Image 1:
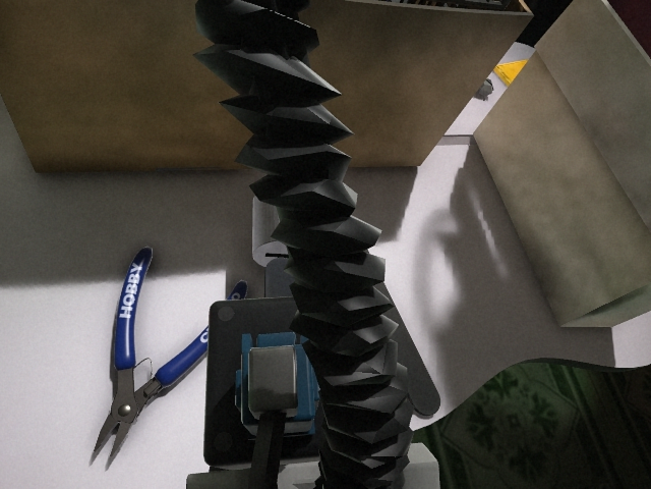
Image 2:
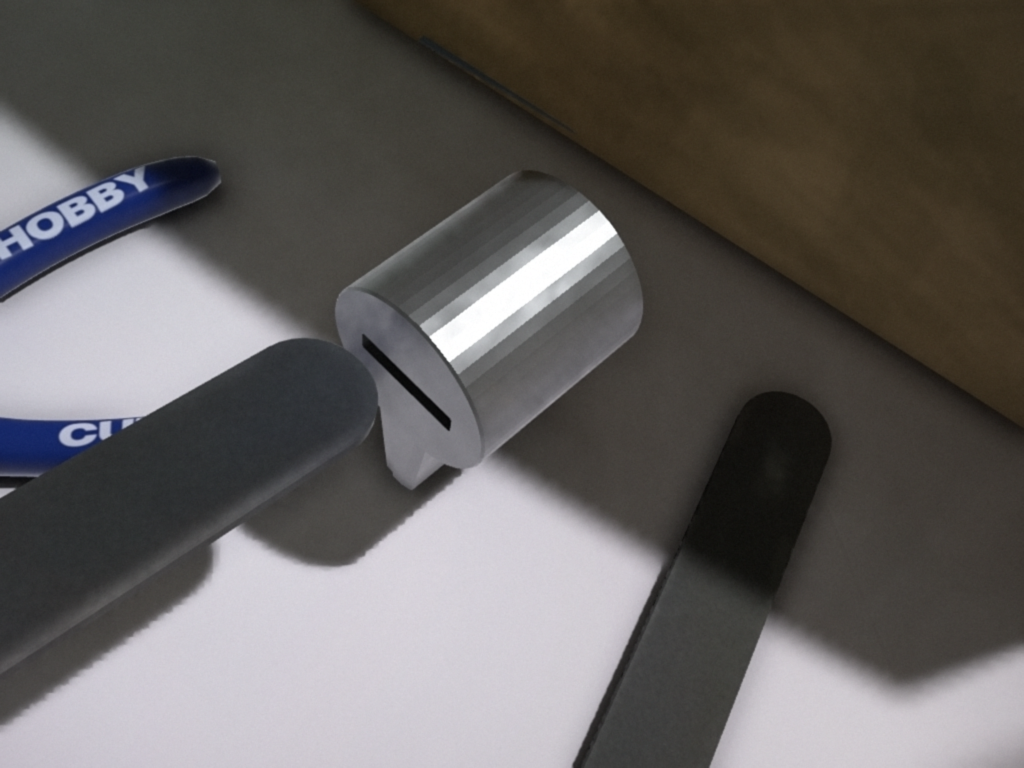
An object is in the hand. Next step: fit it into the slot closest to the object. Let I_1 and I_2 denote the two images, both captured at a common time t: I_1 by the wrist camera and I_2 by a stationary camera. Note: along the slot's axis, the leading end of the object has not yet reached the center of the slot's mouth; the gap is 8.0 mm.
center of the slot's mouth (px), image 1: (283, 255)
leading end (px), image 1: (282, 258)
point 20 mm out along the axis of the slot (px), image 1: (284, 284)
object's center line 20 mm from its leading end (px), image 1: (283, 287)
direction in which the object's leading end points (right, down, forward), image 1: [-0.08, -0.79, 0.61]
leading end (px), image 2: (361, 366)
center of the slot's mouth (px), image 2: (405, 382)
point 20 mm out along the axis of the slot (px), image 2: (317, 449)
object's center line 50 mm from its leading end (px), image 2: (89, 532)
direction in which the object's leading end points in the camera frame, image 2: [0.70, -0.48, 0.53]
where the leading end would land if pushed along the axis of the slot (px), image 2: (398, 340)
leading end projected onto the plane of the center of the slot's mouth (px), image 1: (282, 247)
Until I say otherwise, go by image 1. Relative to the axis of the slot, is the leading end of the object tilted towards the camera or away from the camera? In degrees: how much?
away, 8 degrees
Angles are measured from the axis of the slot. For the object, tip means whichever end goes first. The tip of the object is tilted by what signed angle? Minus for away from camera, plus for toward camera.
-8°
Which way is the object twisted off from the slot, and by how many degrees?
Clockwise, 3°
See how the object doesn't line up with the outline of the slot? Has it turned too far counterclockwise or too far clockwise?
clockwise
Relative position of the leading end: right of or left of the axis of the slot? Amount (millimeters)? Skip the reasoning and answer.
left, 1 mm
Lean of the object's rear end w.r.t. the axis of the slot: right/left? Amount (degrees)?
0 degrees
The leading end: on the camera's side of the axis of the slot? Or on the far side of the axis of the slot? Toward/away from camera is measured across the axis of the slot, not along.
camera's side
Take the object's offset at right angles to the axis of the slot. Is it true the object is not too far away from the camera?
Yes
